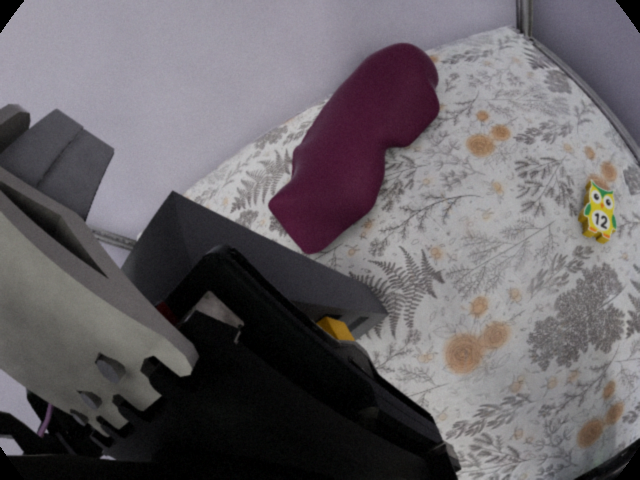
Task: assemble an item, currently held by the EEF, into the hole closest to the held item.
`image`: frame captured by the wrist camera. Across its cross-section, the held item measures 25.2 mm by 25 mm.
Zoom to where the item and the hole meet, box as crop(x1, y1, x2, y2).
crop(280, 270, 380, 370)
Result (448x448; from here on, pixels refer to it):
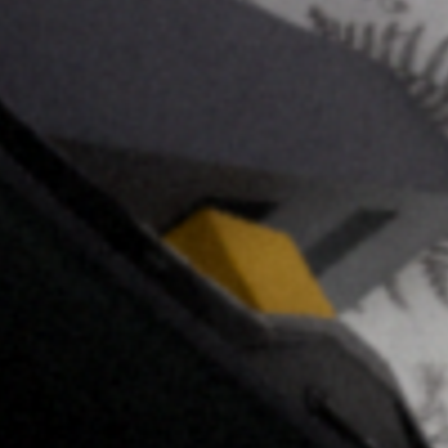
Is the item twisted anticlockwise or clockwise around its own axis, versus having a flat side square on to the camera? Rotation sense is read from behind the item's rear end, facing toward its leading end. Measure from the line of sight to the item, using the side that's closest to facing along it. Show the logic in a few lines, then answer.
Across its leading end, its midline runs from (121, 312) to (248, 218)
Square to the camera, that would run from (106, 305) to (259, 227)
So it's rolled about 24° anticlockwise
Answer: Anticlockwise
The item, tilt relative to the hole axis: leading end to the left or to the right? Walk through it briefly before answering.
Leading end at (183, 267)
10 mm back along its center line: (213, 323)
If it were straight, that would be at (219, 323)
The difference has a component of 5.4 px to the left
At about 6.99 px/mm, that's 5.4 / 6.99 = 0.8 mm
Its rear end leans asin(0.8 / 10) = 5° that way, so its leading end points to the right
Answer: Right
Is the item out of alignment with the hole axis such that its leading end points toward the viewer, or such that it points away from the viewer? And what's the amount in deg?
Away, 9°
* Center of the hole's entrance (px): (175, 255)
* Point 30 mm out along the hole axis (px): (282, 419)
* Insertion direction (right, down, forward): [-0.52, -0.69, 0.51]
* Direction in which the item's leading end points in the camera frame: [-0.42, -0.64, 0.64]
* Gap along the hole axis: 3.8 mm
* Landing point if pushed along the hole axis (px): (169, 246)
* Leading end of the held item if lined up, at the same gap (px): (187, 275)
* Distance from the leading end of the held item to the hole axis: 6.1 mm
